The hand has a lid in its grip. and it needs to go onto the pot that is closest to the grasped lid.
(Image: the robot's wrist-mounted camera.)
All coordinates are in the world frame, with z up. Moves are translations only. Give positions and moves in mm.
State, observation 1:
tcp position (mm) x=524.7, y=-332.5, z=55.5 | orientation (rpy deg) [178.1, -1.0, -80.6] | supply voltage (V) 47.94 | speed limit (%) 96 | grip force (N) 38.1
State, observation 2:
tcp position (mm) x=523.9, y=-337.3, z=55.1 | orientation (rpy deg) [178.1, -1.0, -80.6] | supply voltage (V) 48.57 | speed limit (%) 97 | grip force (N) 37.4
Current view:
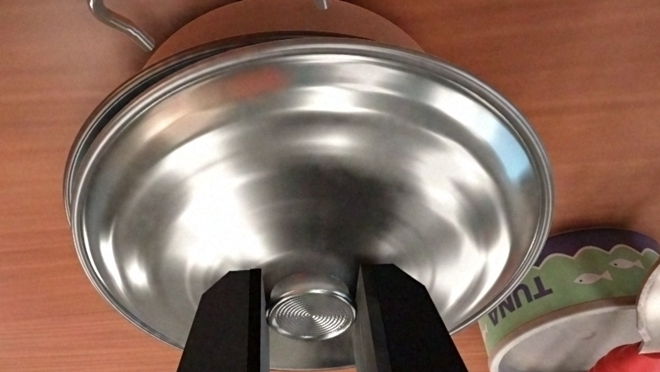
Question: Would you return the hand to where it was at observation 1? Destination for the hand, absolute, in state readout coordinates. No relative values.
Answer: x=524.7, y=-332.5, z=55.5
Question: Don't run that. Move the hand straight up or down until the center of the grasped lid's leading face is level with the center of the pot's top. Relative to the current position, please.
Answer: x=0.0, y=0.0, z=-7.8
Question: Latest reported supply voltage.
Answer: 48.57 V
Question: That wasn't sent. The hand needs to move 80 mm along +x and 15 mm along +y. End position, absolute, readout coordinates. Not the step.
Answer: x=603.9, y=-322.3, z=55.1
